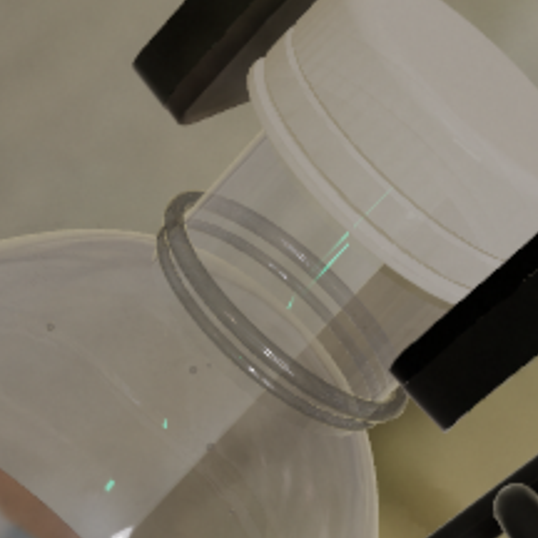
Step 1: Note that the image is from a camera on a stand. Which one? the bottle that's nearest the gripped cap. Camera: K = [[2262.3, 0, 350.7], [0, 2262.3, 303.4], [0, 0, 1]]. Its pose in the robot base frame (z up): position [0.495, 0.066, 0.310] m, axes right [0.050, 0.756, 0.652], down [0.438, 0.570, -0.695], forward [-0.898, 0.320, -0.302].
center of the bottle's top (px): [294, 296]
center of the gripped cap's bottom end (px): [378, 183]
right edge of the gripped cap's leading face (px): [501, 303]
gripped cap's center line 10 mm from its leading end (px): [459, 100]
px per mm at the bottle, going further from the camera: 3.5
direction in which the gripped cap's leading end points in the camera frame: [-0.66, 0.66, 0.35]
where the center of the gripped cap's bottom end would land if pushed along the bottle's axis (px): [253, 319]
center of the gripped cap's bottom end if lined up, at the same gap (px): [412, 167]
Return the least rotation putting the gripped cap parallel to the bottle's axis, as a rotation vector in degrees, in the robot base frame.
[0, -3, 0]
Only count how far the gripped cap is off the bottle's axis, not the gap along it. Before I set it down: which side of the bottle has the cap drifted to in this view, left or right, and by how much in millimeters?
Left, 1 millimeter
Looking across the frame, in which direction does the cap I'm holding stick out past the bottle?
To the left.
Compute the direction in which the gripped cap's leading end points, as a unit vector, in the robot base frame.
[-0.06, -0.01, -1.00]
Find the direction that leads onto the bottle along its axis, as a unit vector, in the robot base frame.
[0.00, 0.00, -1.00]
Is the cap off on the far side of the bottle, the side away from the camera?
No
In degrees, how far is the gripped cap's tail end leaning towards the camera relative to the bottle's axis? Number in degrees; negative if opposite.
2.9
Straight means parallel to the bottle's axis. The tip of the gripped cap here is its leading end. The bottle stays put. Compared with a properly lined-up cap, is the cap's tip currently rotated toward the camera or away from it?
The tip is rotated 2.9° away from the camera.
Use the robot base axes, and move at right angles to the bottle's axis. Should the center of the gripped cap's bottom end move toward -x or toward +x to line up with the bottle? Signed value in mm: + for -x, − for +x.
11
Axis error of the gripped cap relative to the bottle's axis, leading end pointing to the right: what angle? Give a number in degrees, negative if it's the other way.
-1.4
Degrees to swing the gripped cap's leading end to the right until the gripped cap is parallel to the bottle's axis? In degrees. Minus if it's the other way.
1.4
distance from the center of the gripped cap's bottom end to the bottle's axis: 12 mm
